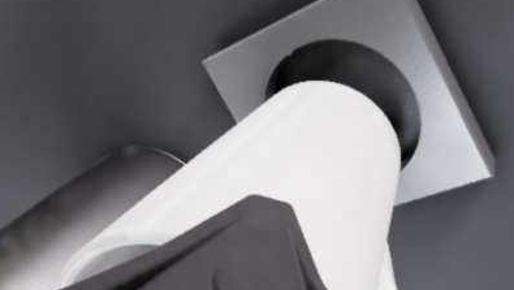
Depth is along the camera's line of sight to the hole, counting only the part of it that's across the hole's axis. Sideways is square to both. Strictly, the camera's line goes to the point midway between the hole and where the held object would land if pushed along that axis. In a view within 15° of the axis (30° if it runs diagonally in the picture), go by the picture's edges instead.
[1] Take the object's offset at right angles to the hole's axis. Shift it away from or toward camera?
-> Toward

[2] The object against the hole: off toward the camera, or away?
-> away

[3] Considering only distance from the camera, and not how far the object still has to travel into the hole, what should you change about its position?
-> Move it closer to the camera
